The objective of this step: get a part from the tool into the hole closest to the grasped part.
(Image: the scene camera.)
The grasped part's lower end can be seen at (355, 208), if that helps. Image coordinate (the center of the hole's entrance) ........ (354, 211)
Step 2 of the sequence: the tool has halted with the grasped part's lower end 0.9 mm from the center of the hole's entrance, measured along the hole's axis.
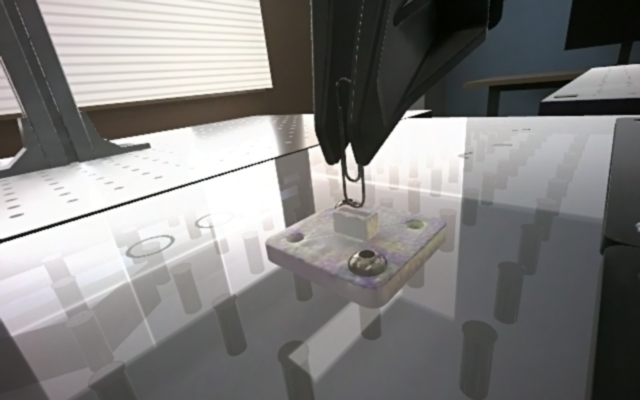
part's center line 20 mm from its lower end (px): (349, 138)
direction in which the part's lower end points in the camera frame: [0.11, 0.93, 0.35]
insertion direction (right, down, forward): [0.11, 0.93, 0.35]
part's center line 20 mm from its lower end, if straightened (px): (350, 138)
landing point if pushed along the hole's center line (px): (355, 210)
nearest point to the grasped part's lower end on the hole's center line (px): (353, 208)
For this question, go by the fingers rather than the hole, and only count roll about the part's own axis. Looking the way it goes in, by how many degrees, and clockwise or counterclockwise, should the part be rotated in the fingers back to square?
It should be rotated 16.6° counterclockwise back to square.
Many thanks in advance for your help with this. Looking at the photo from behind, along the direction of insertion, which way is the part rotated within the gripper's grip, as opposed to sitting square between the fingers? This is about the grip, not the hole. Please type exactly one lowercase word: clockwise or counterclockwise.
clockwise
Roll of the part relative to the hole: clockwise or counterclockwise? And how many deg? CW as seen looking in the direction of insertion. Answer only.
2.7° clockwise
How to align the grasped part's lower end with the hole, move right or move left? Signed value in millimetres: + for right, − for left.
-0.4
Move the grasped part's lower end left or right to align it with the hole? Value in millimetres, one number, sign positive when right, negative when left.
-0.4
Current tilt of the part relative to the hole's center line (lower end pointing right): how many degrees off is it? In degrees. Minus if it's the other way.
0.4
